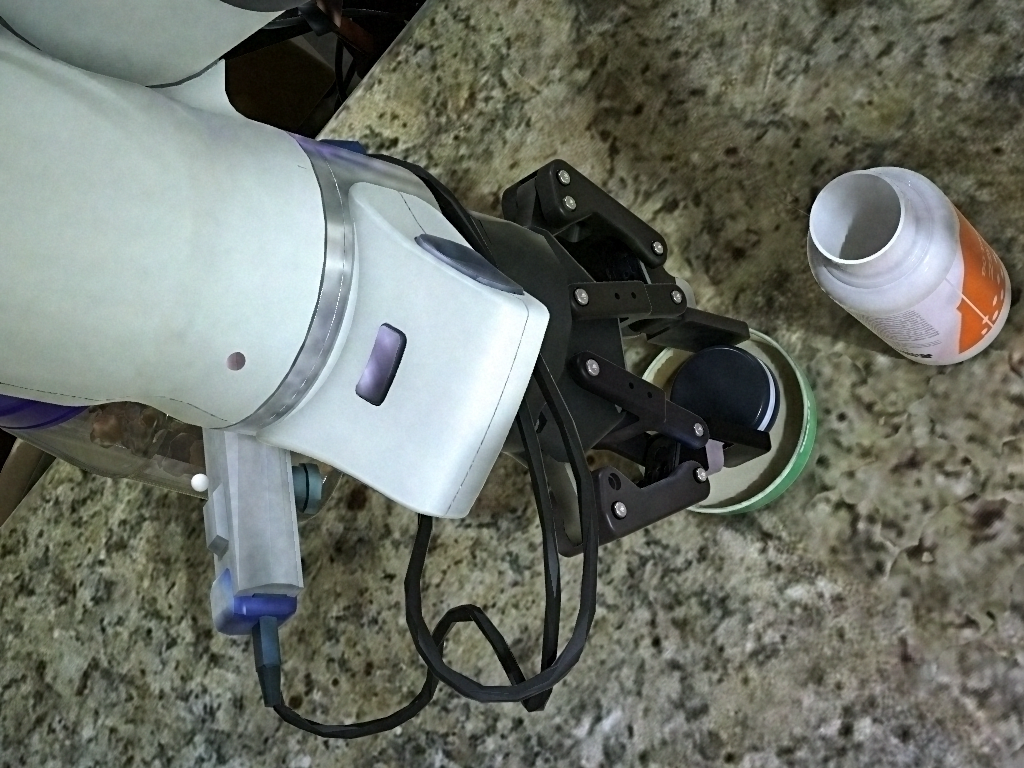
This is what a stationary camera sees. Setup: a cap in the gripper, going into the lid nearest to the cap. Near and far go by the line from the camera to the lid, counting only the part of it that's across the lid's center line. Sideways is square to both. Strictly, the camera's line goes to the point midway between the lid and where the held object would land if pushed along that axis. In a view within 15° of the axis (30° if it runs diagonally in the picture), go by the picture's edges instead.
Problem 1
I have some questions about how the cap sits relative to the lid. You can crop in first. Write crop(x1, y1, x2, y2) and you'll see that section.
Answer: crop(610, 190, 1000, 580)
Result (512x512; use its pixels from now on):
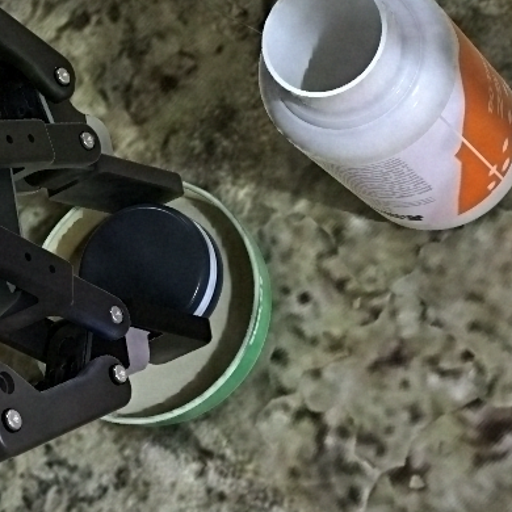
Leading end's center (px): (159, 280)
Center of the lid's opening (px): (138, 298)
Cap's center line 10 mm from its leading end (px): (145, 272)
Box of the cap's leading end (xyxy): [96, 213, 224, 348]
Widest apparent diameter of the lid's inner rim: 242 px
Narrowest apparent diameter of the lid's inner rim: 217 px
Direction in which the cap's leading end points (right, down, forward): [0.51, 0.23, 0.83]
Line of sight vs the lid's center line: 26.1°
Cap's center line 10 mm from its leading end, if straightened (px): (146, 273)
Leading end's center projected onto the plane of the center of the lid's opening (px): (162, 282)
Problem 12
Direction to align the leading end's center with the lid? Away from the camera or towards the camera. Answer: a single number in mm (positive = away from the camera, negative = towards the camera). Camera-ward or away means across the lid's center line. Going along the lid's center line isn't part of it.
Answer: 4.1
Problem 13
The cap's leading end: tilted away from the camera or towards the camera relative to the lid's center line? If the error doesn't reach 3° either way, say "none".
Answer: none
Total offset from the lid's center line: 8.5 mm
